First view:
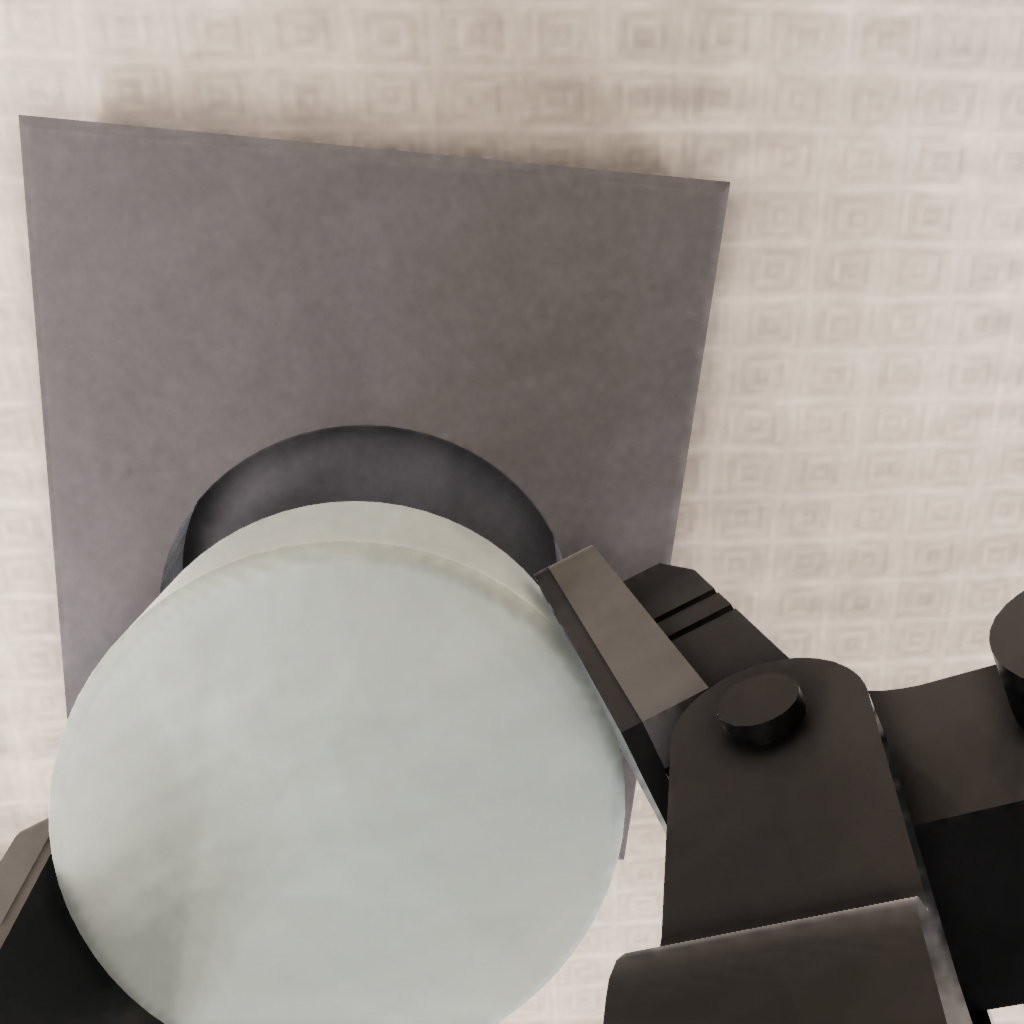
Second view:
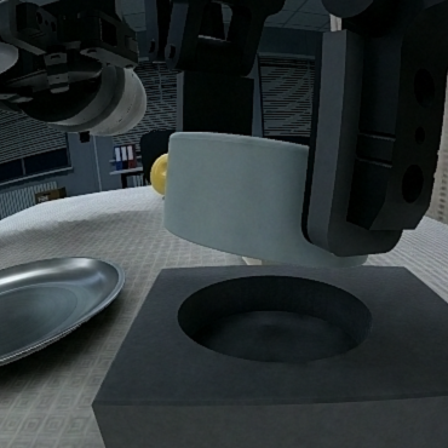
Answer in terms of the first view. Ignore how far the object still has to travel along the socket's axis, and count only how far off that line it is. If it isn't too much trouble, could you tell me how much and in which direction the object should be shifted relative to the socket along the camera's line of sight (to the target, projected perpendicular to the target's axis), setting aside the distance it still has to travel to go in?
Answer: 3 mm toward the camera
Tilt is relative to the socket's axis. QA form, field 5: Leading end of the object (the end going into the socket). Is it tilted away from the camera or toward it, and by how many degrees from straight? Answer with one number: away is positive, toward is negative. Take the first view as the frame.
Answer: 10°
